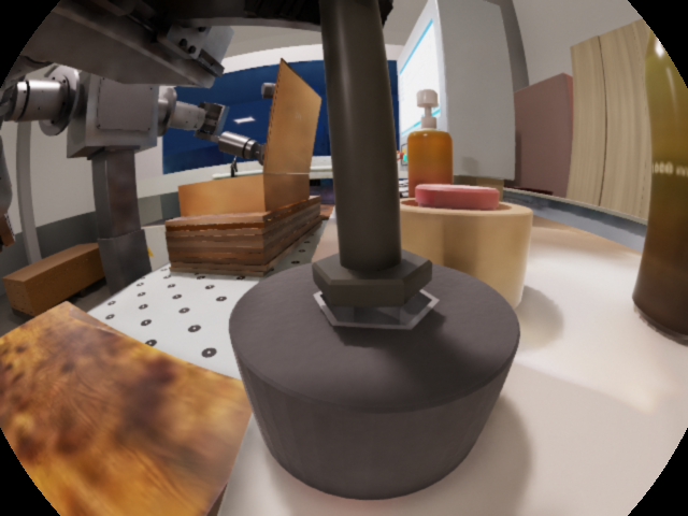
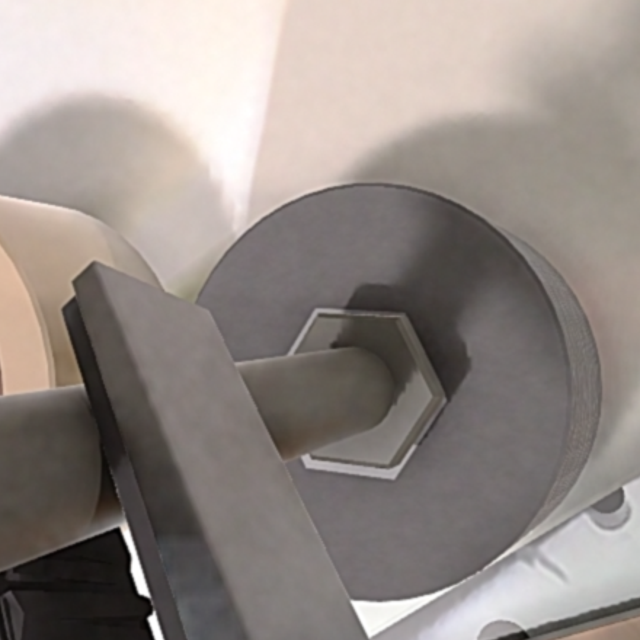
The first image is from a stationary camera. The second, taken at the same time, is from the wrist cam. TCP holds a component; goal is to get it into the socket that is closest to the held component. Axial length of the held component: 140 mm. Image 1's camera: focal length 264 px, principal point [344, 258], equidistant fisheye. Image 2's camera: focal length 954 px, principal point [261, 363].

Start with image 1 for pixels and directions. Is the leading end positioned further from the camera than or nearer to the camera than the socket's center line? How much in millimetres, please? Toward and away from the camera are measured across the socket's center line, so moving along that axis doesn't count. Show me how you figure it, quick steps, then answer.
Image 1: leading end at [371, 284], socket at [375, 298]
Image 2: leading end at [364, 387], socket at [354, 392]
Let g be the gap along the axis, d the offset away from image 1's camera, and s the offset to the right in image 1
s ≈ -1.2 mm
In image 1 it looks 3.8 mm out along the axis: 0.9 g + 0.44 d = 3.8
In image 2 it looks -2.2 mm out along the axis: 0.36 g + 0.85 d + 0.38 s = -2.2
Solving: g = 6.6 mm, d = -4.8 mm
Answer: Nearer, 4.8 mm
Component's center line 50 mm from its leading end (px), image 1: [360, 101]
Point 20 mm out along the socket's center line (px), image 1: [377, 234]
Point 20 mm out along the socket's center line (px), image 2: [316, 395]
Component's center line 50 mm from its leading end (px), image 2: [258, 411]
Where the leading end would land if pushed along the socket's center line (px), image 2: [375, 386]
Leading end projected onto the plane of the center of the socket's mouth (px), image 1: [371, 305]
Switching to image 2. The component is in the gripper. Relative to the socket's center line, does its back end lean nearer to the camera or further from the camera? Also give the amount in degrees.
Nearer, 1 degree
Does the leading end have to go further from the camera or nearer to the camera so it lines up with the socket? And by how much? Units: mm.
Further, 4.9 mm
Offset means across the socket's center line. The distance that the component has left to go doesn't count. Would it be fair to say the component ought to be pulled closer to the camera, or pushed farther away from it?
pushed
